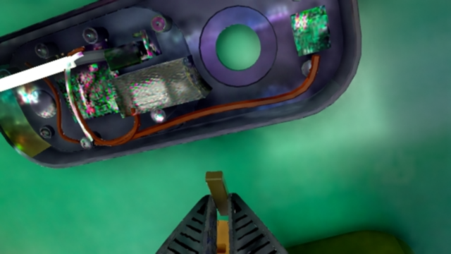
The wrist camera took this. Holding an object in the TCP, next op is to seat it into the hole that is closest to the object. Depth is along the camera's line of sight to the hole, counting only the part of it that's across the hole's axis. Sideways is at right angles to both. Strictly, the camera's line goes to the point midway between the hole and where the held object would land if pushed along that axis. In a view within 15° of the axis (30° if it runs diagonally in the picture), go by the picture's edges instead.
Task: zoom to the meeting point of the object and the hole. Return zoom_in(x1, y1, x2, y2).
zoom_in(190, 144, 300, 254)
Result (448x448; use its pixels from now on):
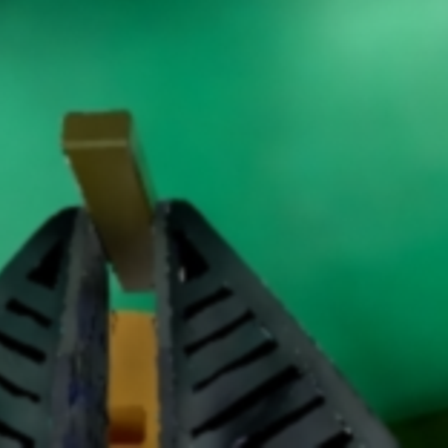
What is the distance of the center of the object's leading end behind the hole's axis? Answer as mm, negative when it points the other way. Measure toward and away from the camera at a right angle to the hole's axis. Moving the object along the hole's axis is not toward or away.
3.2
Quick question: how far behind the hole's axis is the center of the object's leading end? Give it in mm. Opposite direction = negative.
3.2
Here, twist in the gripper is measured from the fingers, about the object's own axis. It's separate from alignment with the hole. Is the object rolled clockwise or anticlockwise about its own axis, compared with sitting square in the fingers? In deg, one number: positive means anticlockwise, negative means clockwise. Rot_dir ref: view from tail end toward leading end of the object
-3
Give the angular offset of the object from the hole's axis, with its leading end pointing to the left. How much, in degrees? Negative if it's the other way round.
1
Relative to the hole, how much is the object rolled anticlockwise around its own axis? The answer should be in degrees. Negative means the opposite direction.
0
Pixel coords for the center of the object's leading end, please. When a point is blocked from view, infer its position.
(149, 277)
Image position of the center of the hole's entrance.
(116, 425)
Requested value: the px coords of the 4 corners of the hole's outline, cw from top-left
(89, 406), (146, 405), (145, 444), (86, 445)
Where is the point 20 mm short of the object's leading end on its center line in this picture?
(115, 184)
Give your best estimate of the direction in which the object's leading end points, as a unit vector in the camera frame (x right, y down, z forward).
[0.16, 0.65, 0.74]
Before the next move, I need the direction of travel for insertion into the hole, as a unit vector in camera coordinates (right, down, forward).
[0.17, 0.64, 0.75]
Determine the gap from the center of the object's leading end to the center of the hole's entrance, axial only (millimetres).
23.3
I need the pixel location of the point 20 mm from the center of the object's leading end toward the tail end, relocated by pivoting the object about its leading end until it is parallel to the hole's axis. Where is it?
(113, 187)
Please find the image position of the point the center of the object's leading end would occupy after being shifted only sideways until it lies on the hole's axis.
(74, 353)
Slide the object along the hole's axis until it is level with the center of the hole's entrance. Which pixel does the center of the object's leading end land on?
(181, 357)
